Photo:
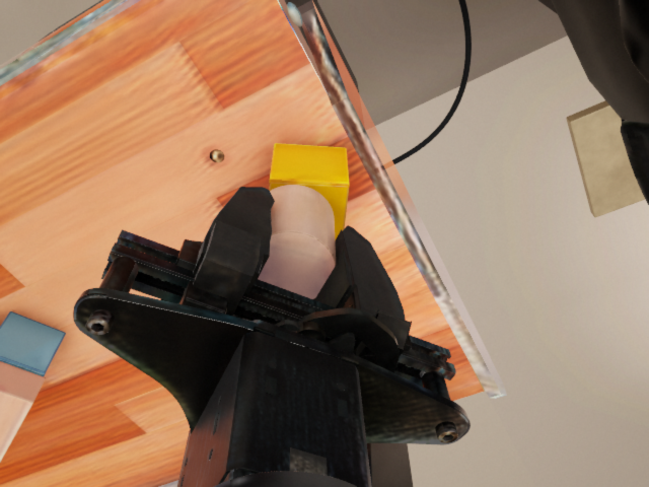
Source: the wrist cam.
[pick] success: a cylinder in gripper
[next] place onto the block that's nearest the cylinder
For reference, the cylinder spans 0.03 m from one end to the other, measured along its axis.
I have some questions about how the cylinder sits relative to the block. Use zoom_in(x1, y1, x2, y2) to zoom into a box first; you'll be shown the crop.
zoom_in(210, 90, 430, 310)
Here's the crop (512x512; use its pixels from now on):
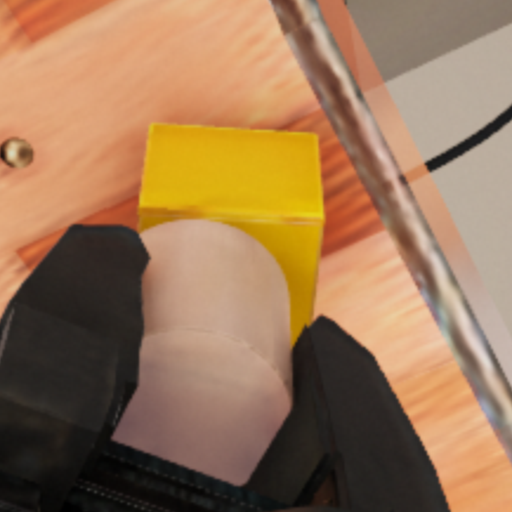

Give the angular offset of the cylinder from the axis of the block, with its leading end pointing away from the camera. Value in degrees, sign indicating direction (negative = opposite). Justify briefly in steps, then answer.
Leading end at (195, 300)
30 mm back along its center line: (187, 417)
If it were straight, that would be at (186, 422)
The difference has a component of 4.7 px nearer to the camera
At about 5.7 px/mm, that's 4.7 / 5.7 = 0.8 mm
Its tail end leans asin(0.8 / 30) = 2° that way, so its leading end points further from the camera
Final answer: 2

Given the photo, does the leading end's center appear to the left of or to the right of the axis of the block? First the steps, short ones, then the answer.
Leading end at (195, 300), block at (226, 287)
Gap along the axis ≈ 7.8 mm
Pushed straight on, it lands at (197, 272)
Its miss has a component of 30.2 px to the left
Scale that way ≈ 6.24 px/mm
Offset = 30.2 / 6.24 = 4.8 mm
Final answer: Left

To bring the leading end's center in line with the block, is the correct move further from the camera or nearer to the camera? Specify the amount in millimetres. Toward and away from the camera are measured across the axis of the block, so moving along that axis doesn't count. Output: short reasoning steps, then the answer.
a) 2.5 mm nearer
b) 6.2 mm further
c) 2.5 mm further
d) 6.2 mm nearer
Leading end at (195, 300), block at (226, 287)
Gap along the axis ≈ 7.8 mm
Pushed straight on, it lands at (197, 272)
Its miss has a component of 13.2 px nearer to the camera
Scale that way ≈ 5.24 px/mm
Offset = 13.2 / 5.24 = 2.5 mm
Final answer: c

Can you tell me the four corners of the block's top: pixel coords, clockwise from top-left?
(136, 206), (326, 218), (309, 362), (134, 352)

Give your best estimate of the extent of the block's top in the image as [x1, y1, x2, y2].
[134, 206, 326, 362]

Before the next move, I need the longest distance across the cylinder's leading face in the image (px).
187 px

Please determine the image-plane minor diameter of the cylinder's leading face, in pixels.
158 px

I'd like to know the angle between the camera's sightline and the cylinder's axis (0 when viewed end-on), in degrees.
32°

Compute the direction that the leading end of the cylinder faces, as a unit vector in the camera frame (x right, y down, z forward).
[-0.01, -0.57, 0.82]
